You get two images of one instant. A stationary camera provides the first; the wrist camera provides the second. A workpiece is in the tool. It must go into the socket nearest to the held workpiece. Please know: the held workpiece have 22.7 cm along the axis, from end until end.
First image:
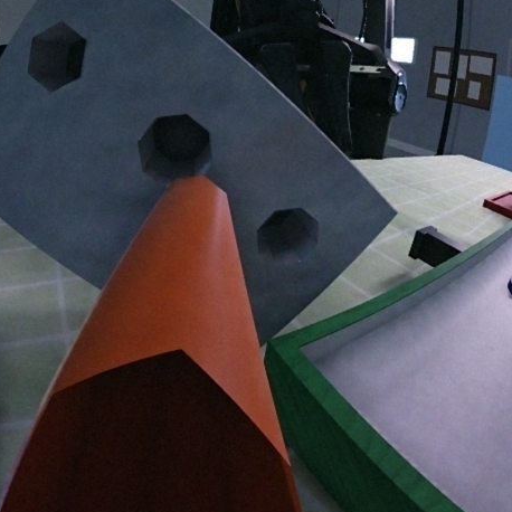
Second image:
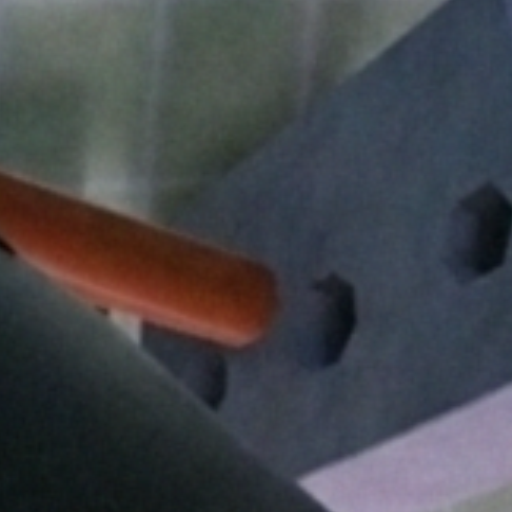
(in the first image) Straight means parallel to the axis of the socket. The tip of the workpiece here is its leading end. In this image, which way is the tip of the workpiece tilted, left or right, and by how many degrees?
Right, 4 degrees
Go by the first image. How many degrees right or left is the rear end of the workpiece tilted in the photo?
4° left.
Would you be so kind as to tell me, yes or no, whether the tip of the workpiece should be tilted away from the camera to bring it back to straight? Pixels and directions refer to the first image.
No
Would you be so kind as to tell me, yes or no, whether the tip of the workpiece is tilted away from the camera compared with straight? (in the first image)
Yes
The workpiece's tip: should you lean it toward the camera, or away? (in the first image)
toward
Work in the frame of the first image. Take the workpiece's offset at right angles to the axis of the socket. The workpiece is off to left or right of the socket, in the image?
Right
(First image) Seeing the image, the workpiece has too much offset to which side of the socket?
The right
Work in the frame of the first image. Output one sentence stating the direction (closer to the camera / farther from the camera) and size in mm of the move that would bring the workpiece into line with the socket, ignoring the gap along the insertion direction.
Move it 10.9 mm closer to the camera.
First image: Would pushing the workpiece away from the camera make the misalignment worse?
Yes
